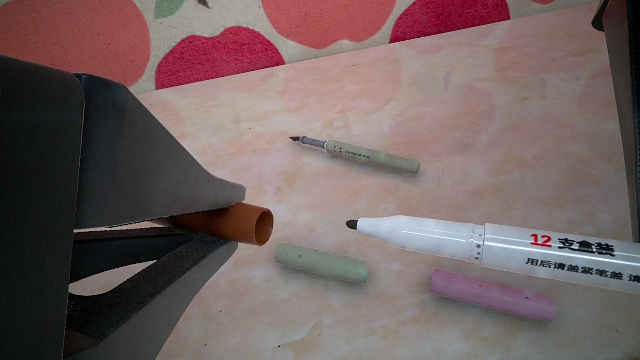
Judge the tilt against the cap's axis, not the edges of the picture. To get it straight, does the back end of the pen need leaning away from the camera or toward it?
Toward the camera
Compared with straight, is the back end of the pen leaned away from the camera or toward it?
Away from the camera
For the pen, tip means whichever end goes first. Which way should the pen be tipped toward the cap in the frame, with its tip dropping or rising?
rising
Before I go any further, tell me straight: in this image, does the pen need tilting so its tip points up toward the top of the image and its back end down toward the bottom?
Yes
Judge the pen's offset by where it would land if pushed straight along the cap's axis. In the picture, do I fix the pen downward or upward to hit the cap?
Fix it downward in the picture.
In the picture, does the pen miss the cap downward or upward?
It misses upward in the picture.
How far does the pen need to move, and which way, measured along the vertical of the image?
5.3 mm toward the bottom
